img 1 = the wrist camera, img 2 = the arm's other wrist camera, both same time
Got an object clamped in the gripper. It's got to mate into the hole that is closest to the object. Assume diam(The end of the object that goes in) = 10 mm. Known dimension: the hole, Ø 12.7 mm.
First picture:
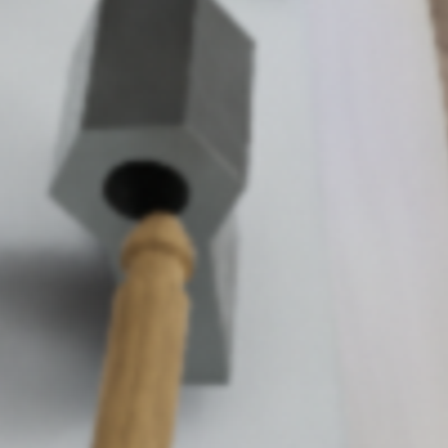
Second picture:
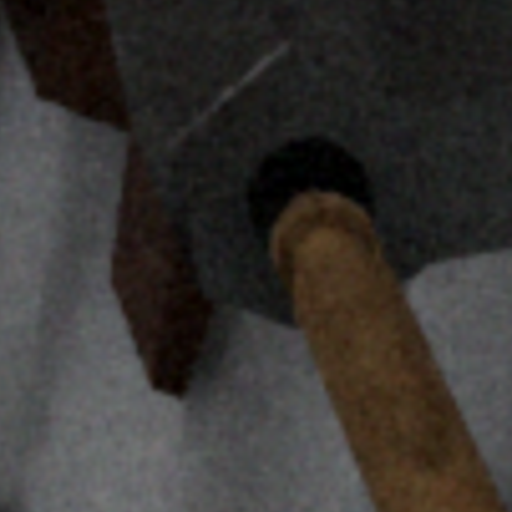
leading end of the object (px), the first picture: (161, 227)
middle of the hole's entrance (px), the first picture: (146, 191)
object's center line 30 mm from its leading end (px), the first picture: (139, 388)
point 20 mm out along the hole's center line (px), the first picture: (134, 291)
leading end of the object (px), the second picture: (312, 220)
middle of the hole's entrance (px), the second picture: (311, 205)
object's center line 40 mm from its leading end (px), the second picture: (418, 460)
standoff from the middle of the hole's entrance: 9 mm
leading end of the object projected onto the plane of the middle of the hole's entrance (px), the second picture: (289, 174)
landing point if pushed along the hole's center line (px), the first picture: (166, 182)
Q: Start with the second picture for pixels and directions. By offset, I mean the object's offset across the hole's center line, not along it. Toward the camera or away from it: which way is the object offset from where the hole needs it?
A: Toward
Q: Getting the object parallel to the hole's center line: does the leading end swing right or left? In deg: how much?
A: left, 2 degrees
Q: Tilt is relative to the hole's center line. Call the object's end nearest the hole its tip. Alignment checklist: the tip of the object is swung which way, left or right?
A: right
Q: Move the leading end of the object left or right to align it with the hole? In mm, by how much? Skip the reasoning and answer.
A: right, 1 mm
